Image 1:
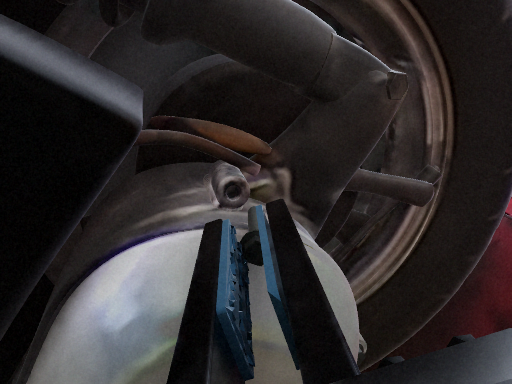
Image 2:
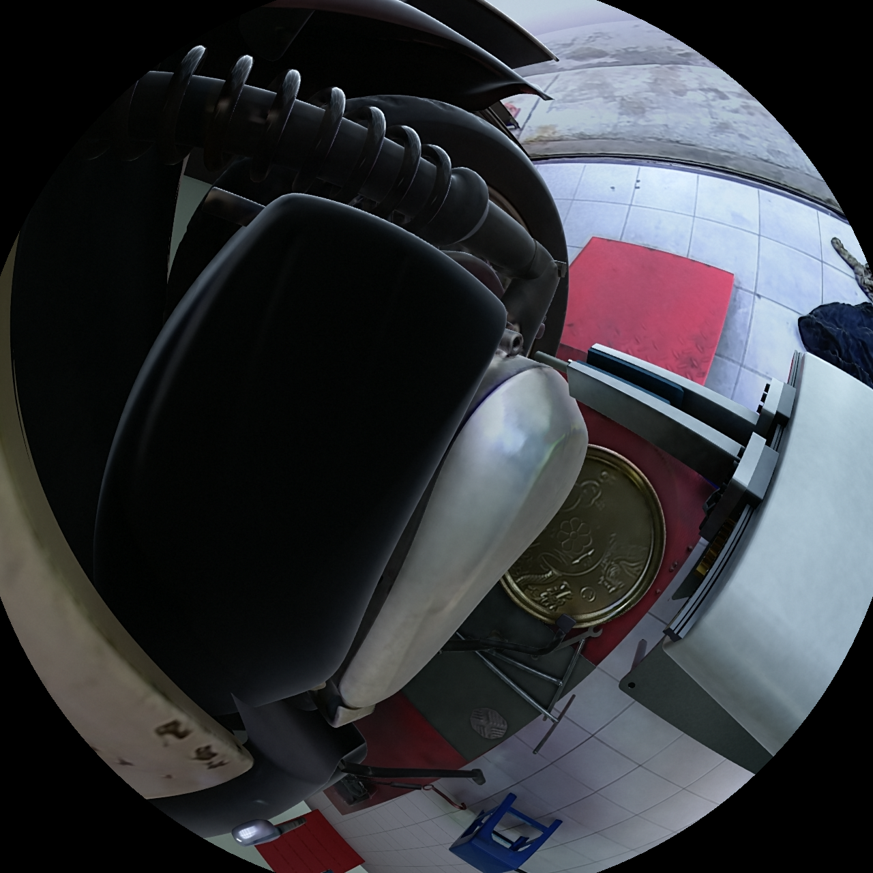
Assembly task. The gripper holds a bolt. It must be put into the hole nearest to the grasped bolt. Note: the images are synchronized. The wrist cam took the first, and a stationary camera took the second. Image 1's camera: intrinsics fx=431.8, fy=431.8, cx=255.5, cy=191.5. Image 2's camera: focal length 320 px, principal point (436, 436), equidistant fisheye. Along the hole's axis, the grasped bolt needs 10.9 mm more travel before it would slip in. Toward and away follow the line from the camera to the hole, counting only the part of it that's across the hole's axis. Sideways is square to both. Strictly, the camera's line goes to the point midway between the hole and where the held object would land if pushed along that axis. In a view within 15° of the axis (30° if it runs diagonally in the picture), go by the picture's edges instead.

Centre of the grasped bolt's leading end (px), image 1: (254, 212)
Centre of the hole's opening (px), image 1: (233, 192)
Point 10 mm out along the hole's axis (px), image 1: (237, 201)
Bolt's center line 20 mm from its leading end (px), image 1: (256, 230)
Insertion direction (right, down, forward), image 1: [-0.21, -0.35, 0.91]
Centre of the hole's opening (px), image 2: (516, 345)
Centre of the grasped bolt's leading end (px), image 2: (537, 355)
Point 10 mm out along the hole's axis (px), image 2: (530, 350)
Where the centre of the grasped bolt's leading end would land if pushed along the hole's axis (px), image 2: (522, 350)
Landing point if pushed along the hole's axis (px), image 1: (249, 202)

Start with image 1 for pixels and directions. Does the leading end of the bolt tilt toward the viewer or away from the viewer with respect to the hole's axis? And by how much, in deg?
Away, 8°

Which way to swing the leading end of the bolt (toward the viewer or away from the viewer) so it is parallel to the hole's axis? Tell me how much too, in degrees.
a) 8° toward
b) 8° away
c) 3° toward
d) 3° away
a

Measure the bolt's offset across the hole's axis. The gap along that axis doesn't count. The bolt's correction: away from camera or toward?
Toward the camera.

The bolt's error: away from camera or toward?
Away from the camera.

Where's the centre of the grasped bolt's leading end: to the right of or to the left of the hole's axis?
Right

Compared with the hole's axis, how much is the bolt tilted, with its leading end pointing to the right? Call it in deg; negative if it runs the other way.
8

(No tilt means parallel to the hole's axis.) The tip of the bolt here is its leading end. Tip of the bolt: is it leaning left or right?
Right.
